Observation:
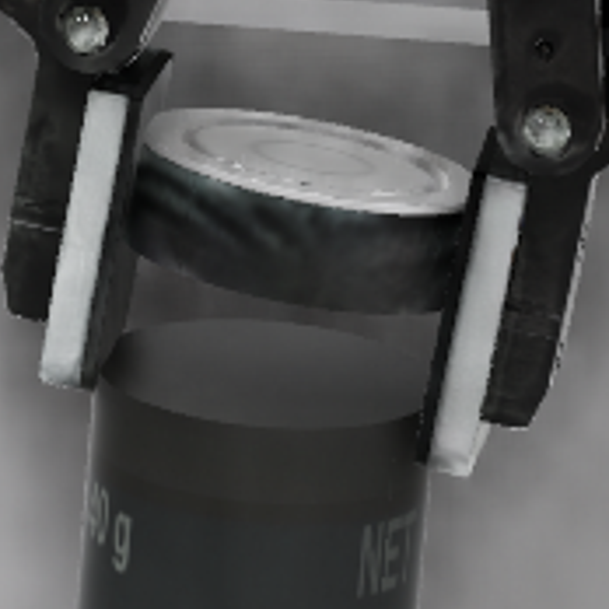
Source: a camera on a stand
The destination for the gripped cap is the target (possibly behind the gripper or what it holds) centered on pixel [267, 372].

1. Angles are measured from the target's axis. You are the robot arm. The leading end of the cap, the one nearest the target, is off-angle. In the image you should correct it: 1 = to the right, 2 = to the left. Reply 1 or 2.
1
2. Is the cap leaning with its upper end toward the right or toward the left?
Its upper end is leaning toward the right.
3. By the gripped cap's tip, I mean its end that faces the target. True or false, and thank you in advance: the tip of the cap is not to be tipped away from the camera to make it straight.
False
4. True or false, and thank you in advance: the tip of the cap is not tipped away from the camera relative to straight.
True
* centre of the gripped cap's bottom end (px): [292, 263]
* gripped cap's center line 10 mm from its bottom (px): [308, 180]
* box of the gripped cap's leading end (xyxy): [122, 213, 461, 315]
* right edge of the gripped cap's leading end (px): [463, 295]
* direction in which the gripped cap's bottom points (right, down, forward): [-0.19, 0.96, 0.19]
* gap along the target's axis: 13.3 mm
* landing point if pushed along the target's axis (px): [282, 372]
